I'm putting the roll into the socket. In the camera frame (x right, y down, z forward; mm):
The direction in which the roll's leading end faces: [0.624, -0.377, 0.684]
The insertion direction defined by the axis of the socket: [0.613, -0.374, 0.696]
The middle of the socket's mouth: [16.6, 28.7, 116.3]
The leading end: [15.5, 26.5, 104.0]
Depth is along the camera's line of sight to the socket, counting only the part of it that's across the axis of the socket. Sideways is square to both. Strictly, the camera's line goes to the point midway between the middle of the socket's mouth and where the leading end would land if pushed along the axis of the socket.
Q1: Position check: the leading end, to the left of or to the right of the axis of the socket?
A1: right
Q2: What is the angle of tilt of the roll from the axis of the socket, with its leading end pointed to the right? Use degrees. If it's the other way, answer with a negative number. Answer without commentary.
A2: 1
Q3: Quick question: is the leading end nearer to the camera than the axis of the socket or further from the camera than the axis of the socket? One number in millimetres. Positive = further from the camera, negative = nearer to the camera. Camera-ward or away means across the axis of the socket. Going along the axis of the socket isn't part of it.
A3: -9.2
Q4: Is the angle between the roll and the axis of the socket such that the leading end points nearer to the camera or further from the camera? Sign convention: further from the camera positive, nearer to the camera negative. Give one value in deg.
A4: -1
